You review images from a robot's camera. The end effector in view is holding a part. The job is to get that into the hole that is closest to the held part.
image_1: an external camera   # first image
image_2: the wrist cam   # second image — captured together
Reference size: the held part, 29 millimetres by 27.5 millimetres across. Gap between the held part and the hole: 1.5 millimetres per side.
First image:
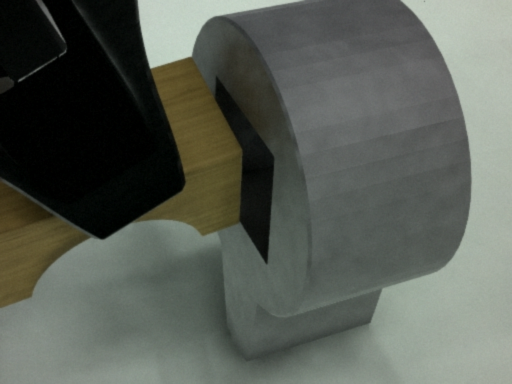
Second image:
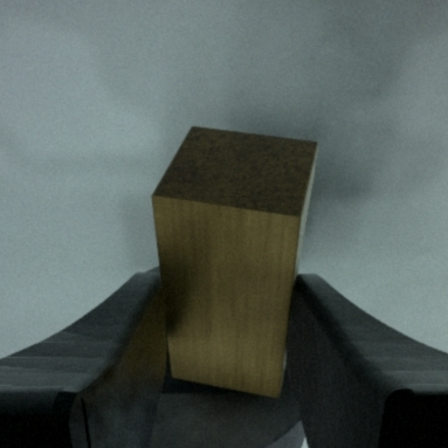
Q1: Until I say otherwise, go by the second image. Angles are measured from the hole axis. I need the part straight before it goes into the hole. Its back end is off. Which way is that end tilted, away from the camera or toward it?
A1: Away from the camera.
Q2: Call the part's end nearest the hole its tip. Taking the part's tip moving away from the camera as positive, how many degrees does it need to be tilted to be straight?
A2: 6°
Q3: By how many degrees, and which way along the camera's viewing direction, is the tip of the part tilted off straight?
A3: 6° toward the camera
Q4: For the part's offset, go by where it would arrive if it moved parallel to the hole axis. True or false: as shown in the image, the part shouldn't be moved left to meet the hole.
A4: False
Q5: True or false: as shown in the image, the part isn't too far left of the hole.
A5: True
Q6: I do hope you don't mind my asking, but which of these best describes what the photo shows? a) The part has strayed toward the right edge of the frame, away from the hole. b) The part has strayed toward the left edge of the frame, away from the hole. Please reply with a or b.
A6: a
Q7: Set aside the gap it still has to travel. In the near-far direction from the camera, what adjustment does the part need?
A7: Move it farther from the camera.
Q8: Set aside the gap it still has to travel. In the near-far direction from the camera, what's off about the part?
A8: It's too near the camera.
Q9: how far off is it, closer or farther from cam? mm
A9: closer, 3 mm
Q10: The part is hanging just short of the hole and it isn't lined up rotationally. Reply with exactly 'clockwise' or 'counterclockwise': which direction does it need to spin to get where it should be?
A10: counterclockwise
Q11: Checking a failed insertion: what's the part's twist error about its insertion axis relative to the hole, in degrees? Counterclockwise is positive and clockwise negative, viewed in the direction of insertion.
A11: -14°
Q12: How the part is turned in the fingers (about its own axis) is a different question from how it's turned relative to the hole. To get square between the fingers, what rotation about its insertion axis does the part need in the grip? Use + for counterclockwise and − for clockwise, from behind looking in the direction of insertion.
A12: 14°
